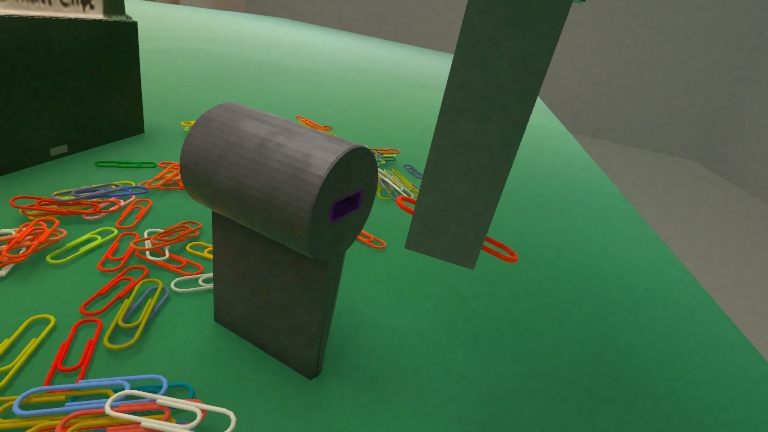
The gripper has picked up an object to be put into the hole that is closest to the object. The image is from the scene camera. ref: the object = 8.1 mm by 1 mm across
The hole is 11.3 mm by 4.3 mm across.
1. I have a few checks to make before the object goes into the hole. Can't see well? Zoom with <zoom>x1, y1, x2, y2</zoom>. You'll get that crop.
<zoom>260, 60, 570, 370</zoom>
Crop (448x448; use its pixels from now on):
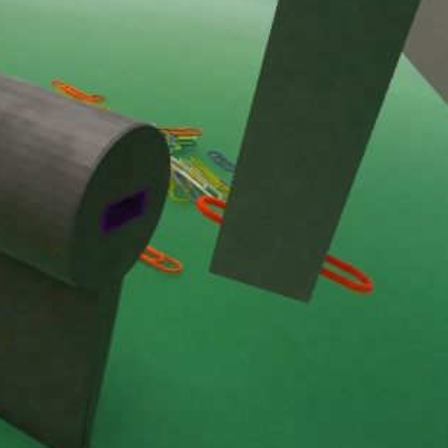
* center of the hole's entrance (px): (125, 210)
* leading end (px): (196, 199)
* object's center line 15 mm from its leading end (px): (291, 246)
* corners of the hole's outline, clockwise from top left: (107, 207), (145, 190), (141, 213), (103, 232)
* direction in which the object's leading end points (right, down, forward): [-0.89, -0.44, 0.06]
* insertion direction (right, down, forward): [-0.86, -0.35, 0.37]
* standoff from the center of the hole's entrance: 14 mm
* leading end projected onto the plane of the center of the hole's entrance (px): (117, 169)
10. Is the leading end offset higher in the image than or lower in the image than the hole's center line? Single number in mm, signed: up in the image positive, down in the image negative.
5
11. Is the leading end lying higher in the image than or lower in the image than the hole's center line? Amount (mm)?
5 mm higher
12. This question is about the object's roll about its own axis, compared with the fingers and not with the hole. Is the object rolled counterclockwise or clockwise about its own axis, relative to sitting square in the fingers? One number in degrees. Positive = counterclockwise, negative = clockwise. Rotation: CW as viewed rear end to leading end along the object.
-7.2
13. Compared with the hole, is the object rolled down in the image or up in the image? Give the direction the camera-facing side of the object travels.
up
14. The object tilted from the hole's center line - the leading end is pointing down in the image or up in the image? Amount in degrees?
4.8° up
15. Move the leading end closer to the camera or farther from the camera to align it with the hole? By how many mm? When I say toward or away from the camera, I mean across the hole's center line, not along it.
8 mm farther
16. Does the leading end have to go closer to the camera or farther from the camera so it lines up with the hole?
farther
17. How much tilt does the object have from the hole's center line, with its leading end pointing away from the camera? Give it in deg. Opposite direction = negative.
-18.4
